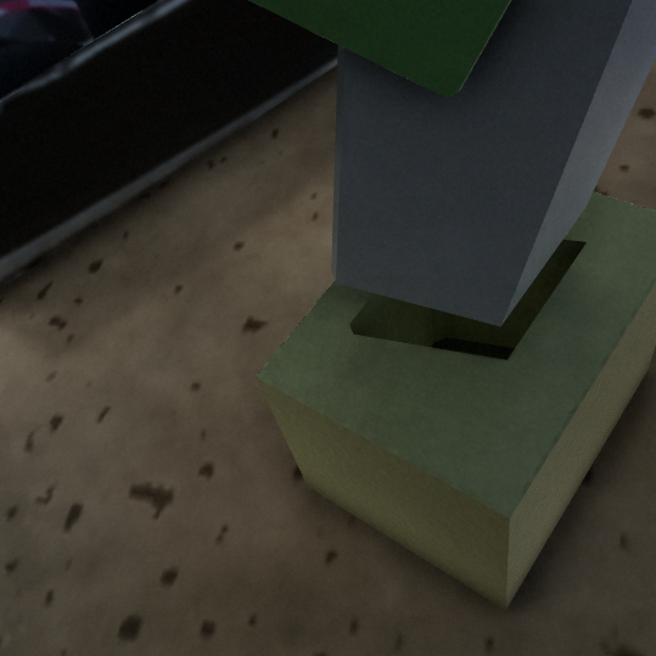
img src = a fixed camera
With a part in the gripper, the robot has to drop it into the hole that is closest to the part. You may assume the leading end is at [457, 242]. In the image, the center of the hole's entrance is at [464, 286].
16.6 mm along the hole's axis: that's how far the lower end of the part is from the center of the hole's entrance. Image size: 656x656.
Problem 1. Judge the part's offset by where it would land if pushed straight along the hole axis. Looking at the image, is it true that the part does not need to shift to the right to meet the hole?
No
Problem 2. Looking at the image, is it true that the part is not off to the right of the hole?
Yes
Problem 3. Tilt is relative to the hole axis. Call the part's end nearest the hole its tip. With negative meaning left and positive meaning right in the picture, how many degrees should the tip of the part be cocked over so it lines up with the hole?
11°
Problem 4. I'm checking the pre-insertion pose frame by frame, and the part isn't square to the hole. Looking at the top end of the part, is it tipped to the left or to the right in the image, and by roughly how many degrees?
To the right, about 11°
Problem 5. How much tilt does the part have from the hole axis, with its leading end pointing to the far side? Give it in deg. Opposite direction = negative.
+4
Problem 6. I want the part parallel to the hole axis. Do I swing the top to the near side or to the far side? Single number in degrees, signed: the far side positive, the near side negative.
+4
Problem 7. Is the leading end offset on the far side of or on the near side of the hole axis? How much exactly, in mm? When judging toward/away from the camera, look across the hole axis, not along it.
3.6 mm to the near side
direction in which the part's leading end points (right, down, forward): [0.06, 0.50, 0.87]
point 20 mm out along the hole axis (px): [461, 211]
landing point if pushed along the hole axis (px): [461, 302]
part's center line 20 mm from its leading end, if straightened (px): [452, 151]
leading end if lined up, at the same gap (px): [461, 225]
